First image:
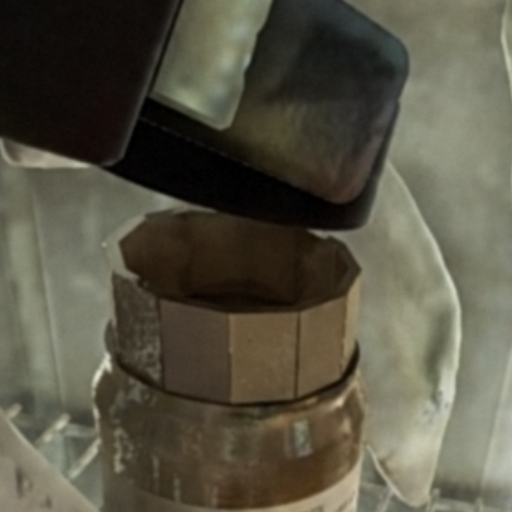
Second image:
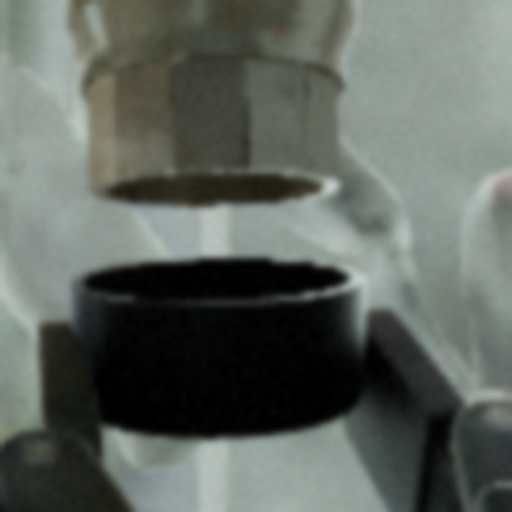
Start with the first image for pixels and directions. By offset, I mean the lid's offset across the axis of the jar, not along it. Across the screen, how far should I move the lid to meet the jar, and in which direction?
2.0 mm to the right
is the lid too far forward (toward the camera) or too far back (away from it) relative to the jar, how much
too far forward, 1.6 mm
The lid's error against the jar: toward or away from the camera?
Toward
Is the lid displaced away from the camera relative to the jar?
No
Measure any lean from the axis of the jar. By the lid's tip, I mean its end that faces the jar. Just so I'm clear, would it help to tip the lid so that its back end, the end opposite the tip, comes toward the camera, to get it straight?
Yes
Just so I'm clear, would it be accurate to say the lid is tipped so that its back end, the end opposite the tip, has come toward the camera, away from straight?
No
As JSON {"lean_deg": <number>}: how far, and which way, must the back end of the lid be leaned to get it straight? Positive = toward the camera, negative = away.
{"lean_deg": 8}
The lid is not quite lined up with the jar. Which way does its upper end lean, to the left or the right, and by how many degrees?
To the right, 9°
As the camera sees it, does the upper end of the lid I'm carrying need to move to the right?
No
